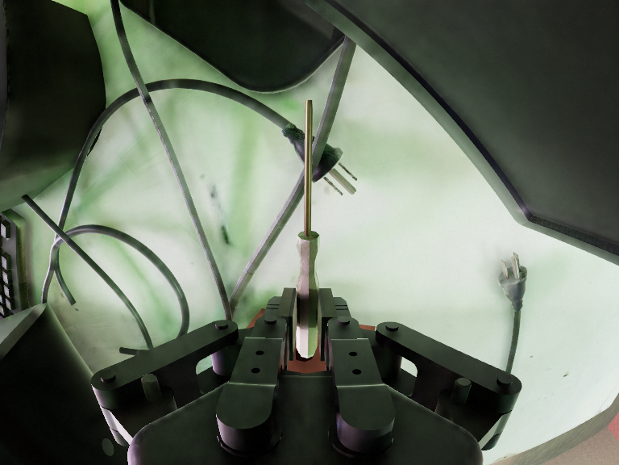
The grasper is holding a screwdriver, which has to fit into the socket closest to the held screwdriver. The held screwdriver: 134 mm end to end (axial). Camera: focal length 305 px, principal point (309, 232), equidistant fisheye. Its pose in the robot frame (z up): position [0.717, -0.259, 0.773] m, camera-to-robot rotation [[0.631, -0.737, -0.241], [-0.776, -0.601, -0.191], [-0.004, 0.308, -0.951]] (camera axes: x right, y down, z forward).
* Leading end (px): (306, 351)
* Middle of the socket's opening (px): (303, 354)
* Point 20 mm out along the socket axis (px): (303, 328)
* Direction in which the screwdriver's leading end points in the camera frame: [-0.01, 0.90, 0.43]
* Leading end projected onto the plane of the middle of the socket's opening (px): (306, 361)
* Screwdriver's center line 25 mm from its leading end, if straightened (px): (306, 316)
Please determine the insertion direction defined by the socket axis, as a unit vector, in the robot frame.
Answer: [-0.78, -0.63, 0.00]
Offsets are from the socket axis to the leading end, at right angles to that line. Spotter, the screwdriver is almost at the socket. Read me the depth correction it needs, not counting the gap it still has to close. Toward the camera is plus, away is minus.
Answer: -7 mm
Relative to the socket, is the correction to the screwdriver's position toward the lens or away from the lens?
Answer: Away from the lens
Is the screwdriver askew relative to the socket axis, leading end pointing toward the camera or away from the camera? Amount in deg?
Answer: 8 degrees away
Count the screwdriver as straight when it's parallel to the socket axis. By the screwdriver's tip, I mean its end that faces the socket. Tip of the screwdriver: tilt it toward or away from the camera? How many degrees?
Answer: Toward, 8°
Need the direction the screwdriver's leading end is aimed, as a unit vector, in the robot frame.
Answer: [-0.77, -0.62, -0.14]
